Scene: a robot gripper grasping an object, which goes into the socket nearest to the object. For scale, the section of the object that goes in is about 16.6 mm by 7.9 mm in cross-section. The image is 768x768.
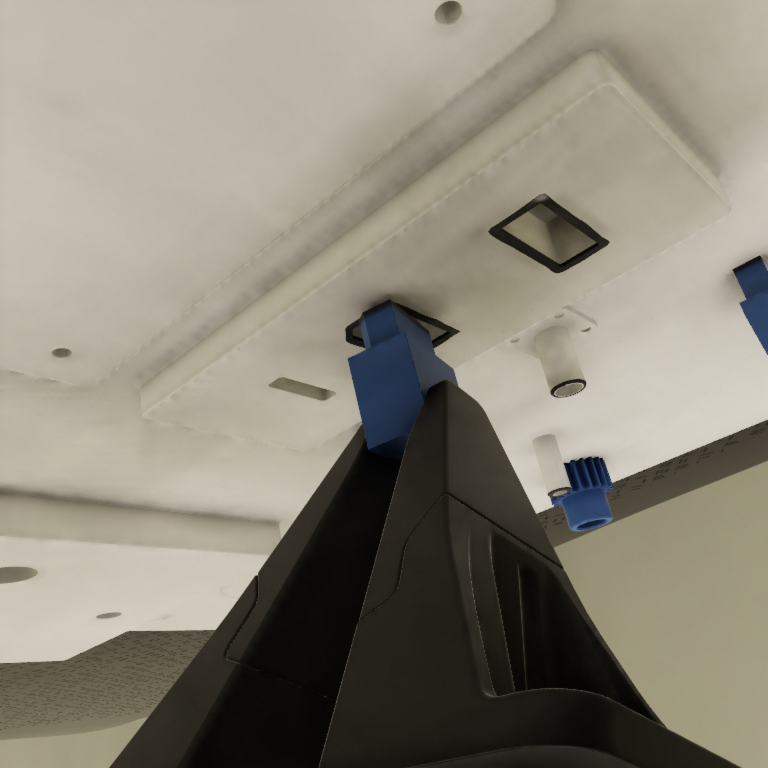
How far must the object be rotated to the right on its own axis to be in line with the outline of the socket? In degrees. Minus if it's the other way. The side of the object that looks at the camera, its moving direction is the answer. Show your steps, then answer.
Across its leading end, its midline runs from x=374, y=332 to x=410, y=315
Matched to the socket, that would run from x=377, y=334 to x=407, y=314
So it's rolled about 14° to the right
Answer: -14

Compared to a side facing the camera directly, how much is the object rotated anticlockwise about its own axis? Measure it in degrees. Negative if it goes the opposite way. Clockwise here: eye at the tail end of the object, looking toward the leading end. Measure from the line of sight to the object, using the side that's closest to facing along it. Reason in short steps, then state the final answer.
Across its leading end, its midline runs from x=374, y=332 to x=410, y=315
Square to the camera, that would run from x=372, y=329 to x=412, y=319
So it's rolled about 21° anticlockwise
Answer: 21

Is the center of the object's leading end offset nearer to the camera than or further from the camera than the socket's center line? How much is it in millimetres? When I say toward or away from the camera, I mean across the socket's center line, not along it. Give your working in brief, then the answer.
Leading end at x=392, y=324, socket at x=398, y=333
Gap along the axis ≈ 2.0 mm
Pushed straight in, it lands at x=390, y=315
Its miss has a component of 19.8 px nearer to the camera
Scale that way ≈ 2.51 px/mm
Offset = 19.8 / 2.51 = 7.9 mm
Answer: nearer, 7.9 mm

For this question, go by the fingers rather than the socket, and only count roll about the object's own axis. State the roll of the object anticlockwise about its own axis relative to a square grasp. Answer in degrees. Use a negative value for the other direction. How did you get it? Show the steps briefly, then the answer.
Across its leading end, its midline runs from x=374, y=332 to x=410, y=315
Square in the fingers, that would run from x=377, y=334 to x=407, y=314
So it's rolled about 13° clockwise
Answer: -13
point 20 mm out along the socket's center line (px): x=419, y=423
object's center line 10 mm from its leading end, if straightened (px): x=403, y=370
